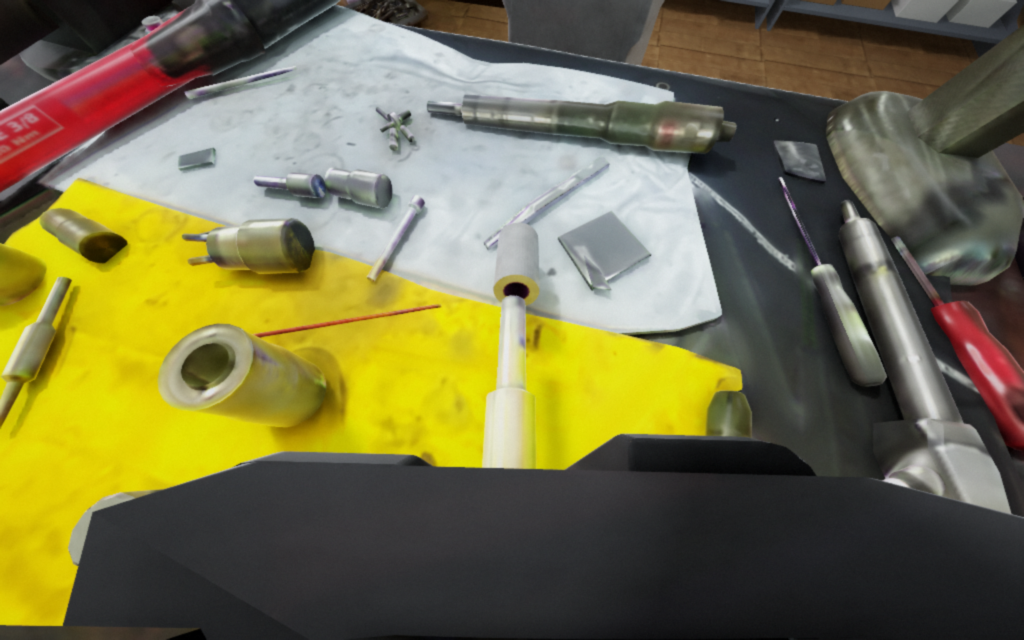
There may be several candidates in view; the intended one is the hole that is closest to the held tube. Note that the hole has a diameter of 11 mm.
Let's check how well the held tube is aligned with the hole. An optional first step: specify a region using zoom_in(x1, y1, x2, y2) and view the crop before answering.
zoom_in(420, 240, 600, 420)
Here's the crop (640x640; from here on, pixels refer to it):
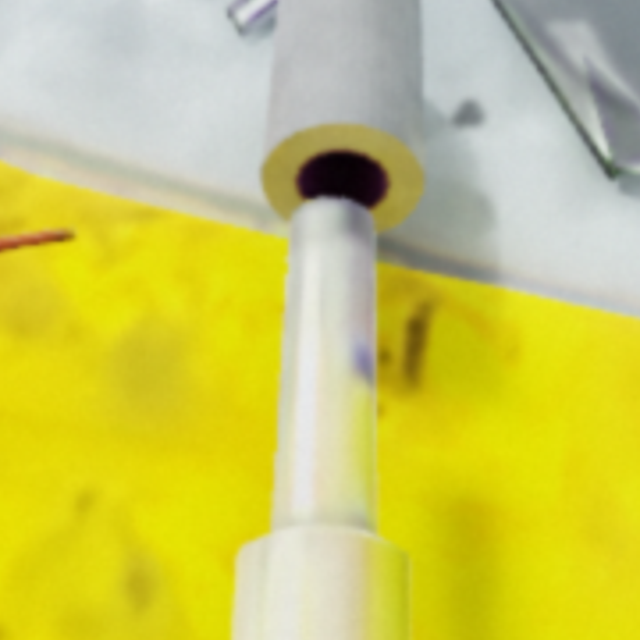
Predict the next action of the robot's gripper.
Swing the held tube's rear end 9° nearer to the camera, pivoting on its leading end. Move the held tube 1.1 mm to the right and 5.0 mm further from the camera. Then slide it straight in.
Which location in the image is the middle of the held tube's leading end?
(332, 218)
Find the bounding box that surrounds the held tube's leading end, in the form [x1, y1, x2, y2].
[289, 193, 374, 240]
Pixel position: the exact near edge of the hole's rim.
(344, 151)
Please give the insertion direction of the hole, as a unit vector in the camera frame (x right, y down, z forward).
[0.04, -0.77, 0.64]
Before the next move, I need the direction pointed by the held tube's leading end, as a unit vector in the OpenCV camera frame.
[0.02, -0.86, 0.51]
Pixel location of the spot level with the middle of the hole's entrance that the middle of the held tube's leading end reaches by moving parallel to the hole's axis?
(335, 155)
